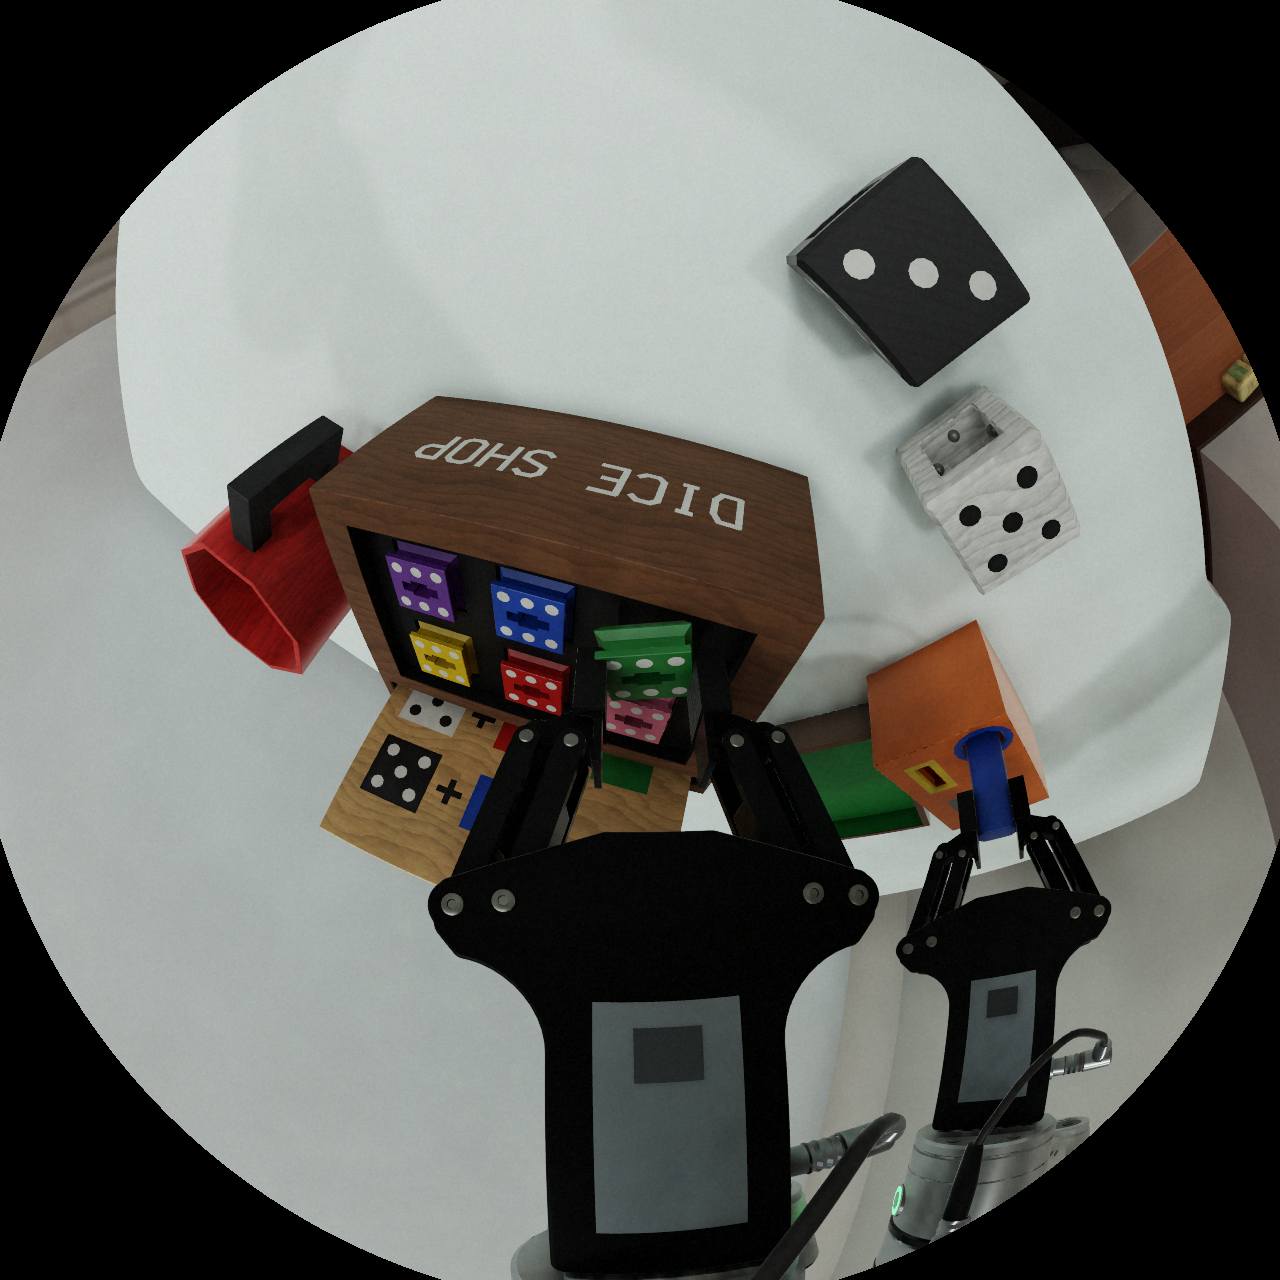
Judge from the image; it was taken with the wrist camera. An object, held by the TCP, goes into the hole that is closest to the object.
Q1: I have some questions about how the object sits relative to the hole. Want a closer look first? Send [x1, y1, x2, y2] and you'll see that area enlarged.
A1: [500, 430, 780, 710]
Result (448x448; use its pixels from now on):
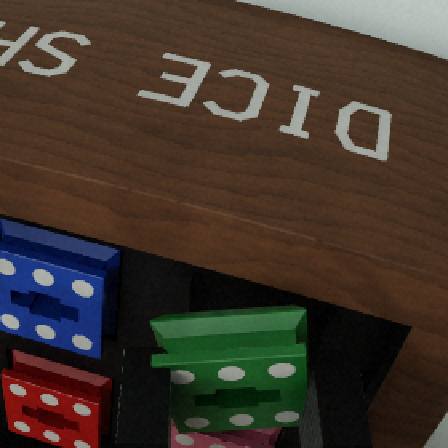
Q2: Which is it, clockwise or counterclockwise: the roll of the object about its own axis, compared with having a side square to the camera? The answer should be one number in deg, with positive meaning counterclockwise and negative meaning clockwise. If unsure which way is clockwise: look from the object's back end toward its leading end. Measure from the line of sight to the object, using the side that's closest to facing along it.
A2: +6
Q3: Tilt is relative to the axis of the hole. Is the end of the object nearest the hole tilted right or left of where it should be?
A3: left
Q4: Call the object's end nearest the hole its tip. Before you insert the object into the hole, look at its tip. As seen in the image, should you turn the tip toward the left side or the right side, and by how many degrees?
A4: The right side, 14 degrees
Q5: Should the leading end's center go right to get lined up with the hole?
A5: yes
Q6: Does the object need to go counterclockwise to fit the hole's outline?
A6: No
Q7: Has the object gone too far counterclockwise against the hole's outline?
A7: Yes
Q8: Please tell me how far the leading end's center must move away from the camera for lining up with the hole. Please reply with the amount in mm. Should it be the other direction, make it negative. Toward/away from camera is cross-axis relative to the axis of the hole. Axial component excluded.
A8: +11
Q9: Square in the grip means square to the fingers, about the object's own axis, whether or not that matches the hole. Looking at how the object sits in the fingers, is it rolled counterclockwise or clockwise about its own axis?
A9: counterclockwise
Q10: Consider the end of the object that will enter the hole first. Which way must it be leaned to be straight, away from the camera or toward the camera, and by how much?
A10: Away from the camera, 6°
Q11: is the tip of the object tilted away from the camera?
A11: no
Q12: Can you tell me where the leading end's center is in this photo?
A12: x=235, y=345
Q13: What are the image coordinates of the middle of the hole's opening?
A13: x=250, y=336
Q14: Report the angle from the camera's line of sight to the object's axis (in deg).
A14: 57 degrees
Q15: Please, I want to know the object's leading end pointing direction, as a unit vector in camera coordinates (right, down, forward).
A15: [0.00, -0.83, 0.56]
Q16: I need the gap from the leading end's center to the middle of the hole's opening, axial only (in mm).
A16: 13 mm
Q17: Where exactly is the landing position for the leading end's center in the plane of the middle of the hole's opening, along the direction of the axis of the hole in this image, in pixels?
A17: x=250, y=295
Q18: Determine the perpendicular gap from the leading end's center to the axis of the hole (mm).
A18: 12 mm
